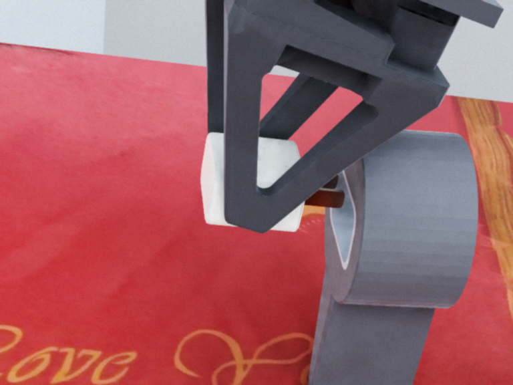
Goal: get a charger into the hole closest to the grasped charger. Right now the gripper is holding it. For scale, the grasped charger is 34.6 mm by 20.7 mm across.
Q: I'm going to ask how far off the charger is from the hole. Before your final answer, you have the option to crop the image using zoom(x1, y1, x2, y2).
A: zoom(140, 40, 380, 280)
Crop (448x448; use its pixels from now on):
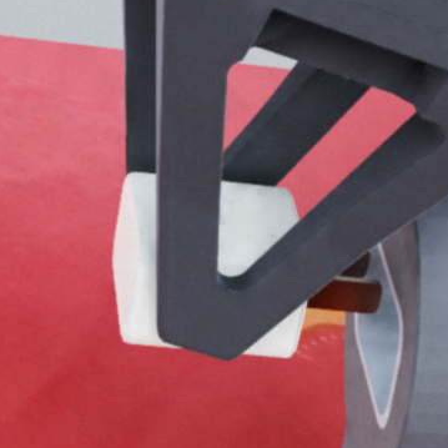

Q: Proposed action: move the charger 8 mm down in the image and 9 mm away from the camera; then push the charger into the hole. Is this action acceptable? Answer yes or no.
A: No. Swing the charger's rear end 2° down in the image and 2° away from the camera, pivoting on its leading end. Then make that move, and push it straight in.

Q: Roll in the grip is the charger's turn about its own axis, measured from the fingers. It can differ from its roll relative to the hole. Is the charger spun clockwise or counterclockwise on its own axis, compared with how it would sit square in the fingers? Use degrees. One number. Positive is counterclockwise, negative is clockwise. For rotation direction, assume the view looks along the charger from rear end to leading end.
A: -1
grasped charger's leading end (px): (373, 279)
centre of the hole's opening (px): (377, 325)
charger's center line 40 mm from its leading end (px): (157, 258)
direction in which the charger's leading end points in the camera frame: [0.98, 0.10, 0.17]
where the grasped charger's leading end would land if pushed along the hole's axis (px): (391, 280)
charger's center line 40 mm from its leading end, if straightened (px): (156, 266)
